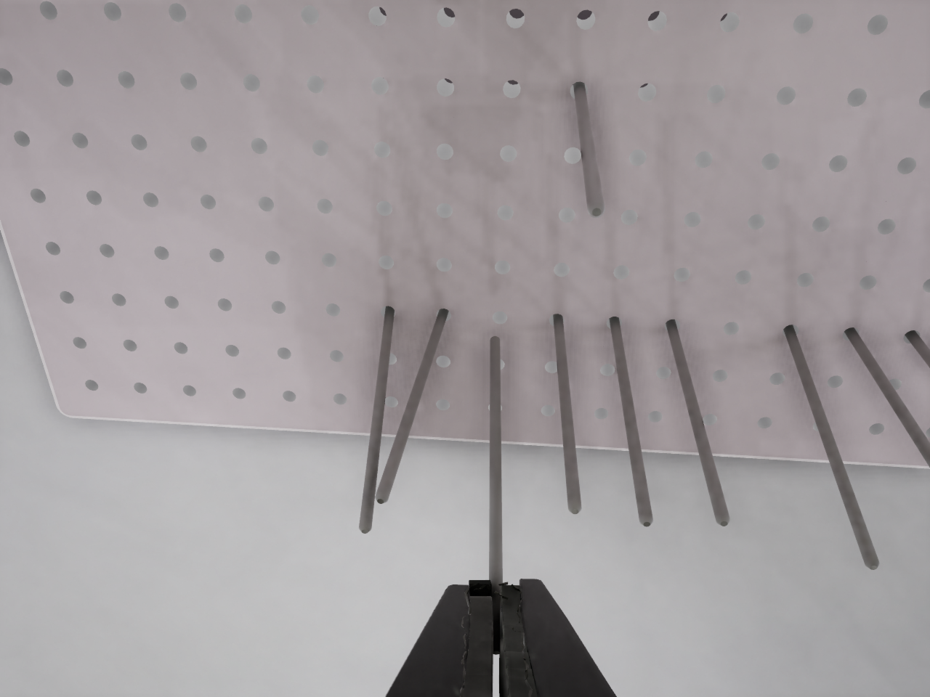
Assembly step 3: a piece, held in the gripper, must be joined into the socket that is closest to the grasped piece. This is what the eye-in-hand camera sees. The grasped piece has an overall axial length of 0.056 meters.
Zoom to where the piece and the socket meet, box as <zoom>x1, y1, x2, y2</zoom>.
<zoom>370, 280, 600, 510</zoom>
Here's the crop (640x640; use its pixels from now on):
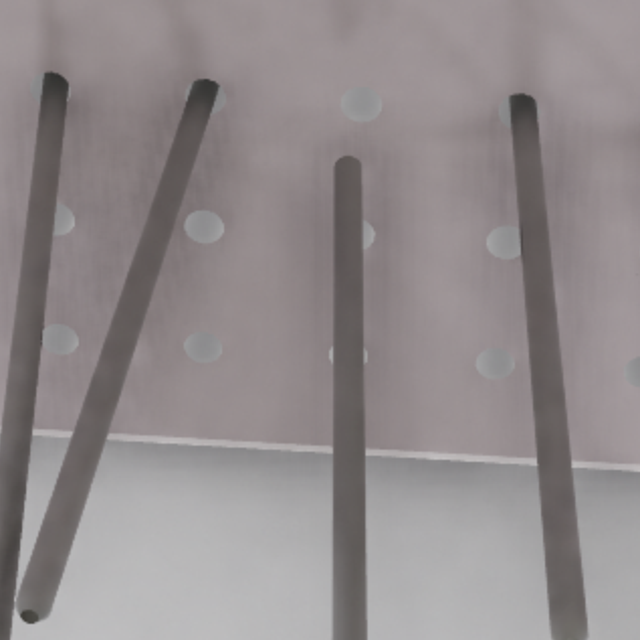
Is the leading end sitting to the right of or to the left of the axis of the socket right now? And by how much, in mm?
0.4 mm left
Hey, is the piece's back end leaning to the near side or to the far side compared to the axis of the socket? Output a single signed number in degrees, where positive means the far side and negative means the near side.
+8.8
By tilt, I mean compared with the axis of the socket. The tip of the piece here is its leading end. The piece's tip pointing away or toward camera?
toward
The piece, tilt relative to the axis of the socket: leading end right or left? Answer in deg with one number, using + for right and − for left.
-4.3
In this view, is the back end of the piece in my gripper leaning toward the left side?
No
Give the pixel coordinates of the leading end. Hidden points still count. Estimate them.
(348, 160)
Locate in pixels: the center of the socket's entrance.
(361, 104)
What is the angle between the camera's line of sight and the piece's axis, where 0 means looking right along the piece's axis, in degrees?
40.1
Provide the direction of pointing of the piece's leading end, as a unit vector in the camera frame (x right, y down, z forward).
[0.03, -0.66, 0.76]
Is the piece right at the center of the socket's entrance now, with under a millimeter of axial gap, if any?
No
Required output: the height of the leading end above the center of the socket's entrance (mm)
6.9
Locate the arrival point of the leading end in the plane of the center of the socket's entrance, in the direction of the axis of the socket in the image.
(354, 103)
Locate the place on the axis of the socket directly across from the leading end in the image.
(355, 161)
